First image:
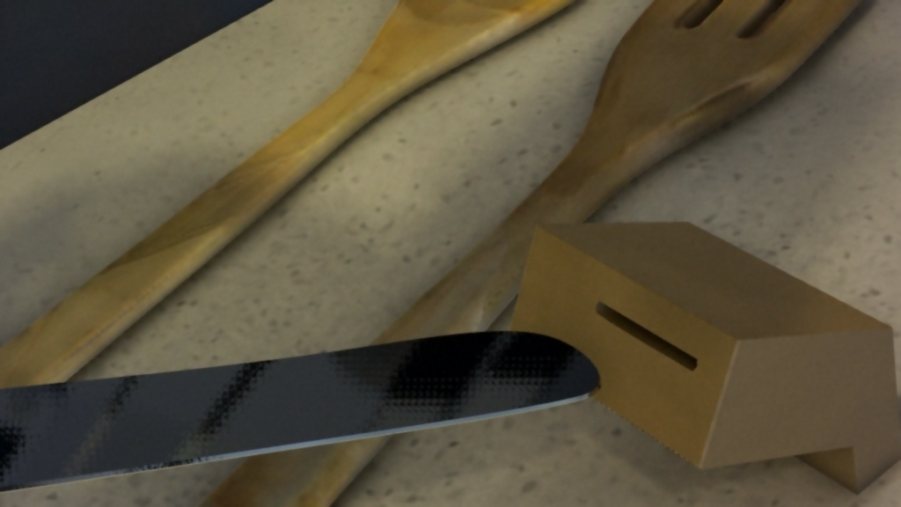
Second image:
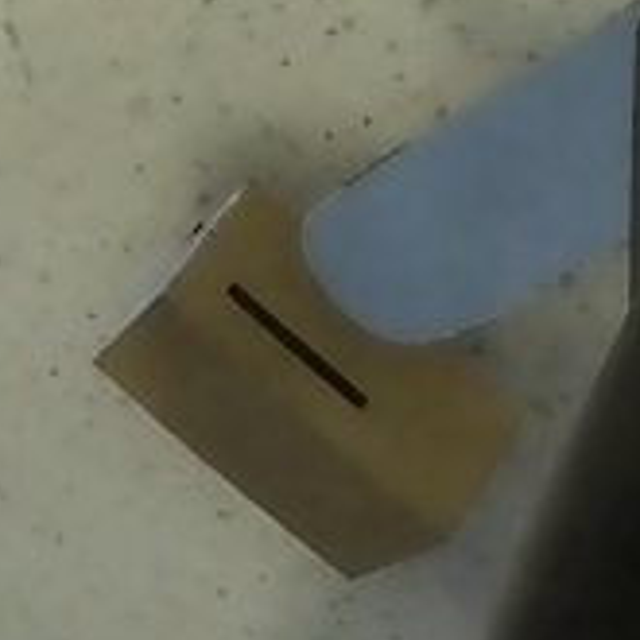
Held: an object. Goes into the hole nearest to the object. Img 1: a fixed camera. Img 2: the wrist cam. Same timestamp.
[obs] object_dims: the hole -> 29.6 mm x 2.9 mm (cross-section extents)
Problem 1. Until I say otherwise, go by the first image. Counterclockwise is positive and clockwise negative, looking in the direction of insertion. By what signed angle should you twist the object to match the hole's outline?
+4°
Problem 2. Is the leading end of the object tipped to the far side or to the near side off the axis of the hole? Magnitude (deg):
6° to the near side
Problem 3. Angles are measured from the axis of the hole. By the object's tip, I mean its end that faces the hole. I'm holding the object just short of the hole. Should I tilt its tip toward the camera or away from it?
Away from the camera.
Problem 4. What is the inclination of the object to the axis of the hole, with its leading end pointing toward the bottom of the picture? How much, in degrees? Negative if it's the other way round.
-4
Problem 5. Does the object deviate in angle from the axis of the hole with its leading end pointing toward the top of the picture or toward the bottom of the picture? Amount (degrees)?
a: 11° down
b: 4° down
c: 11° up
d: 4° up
d
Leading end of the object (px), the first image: (585, 356)
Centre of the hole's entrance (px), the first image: (644, 335)
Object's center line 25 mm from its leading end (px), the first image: (480, 374)
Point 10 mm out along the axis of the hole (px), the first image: (609, 338)
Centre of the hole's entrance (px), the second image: (298, 347)
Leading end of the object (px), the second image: (335, 302)
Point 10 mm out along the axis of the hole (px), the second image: (318, 332)
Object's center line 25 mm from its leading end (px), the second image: (412, 252)
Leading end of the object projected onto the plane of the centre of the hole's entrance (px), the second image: (300, 329)
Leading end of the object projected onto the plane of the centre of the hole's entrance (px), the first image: (645, 351)
